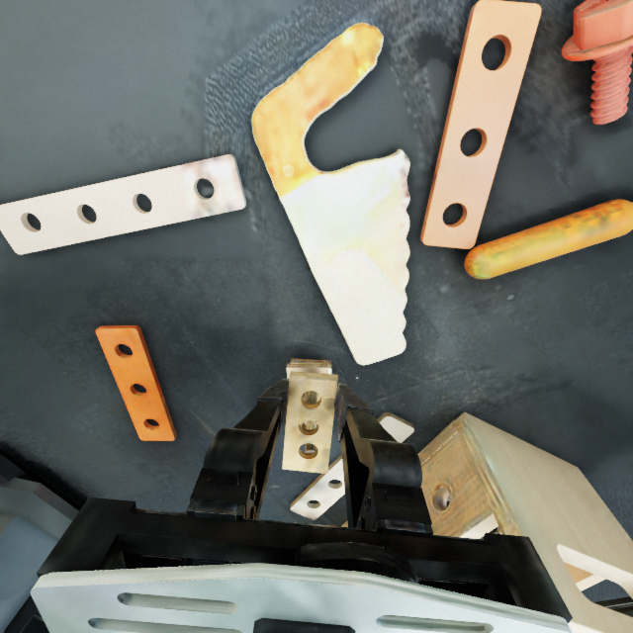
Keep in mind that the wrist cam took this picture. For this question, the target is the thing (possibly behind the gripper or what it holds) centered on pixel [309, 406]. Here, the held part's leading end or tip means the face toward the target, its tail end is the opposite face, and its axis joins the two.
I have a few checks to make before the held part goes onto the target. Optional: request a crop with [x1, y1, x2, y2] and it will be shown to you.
[190, 320, 410, 540]
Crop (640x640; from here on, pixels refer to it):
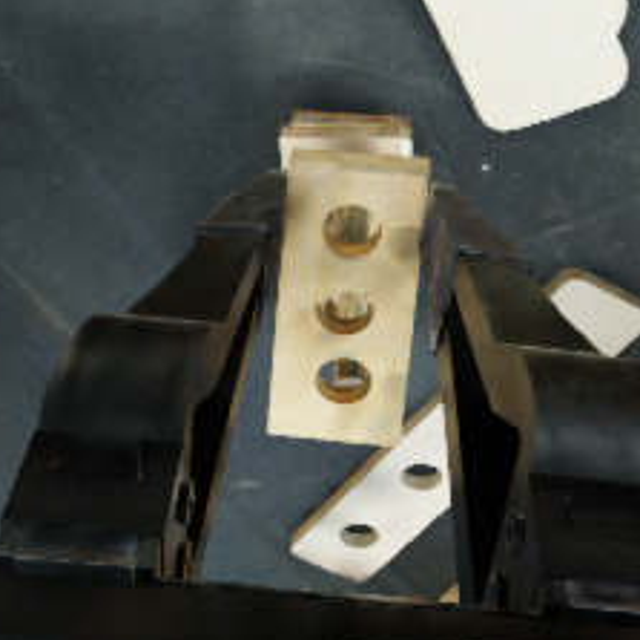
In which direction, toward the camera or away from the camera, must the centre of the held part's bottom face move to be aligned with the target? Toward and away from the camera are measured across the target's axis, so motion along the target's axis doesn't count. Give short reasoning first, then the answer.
Leading end at (344, 296), target at (347, 250)
Gap along the axis ≈ 28.7 mm
Pushed straight on, it lands at (350, 207)
Its miss has a component of 43.5 px toward the camera
Scale that way ≈ 3.08 px/mm
Offset = 43.5 / 3.08 = 14.1 mm
So: Away
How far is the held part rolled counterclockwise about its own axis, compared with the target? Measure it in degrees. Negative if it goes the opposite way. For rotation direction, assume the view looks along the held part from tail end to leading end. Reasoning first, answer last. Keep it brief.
Across its leading end, its midline runs from (276, 290) to (412, 301)
Matched to the target, that would run from (276, 296) to (413, 295)
So it's rolled about 6° clockwise
So: -6
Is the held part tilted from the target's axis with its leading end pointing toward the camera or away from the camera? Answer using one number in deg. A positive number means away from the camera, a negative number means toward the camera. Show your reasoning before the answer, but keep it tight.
If it were straight, the held part would be seen about 46° from end-on
It's seen about 38° from end-on
Its tail end leans 46 - 38 = 8° toward the camera, so its leading end points away from the camera
So: 8
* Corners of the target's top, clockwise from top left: (277, 137), (403, 136), (407, 348), (297, 348)
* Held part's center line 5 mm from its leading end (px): (343, 311)
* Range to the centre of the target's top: 25.0 cm
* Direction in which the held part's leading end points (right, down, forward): [0.02, -0.34, 0.94]
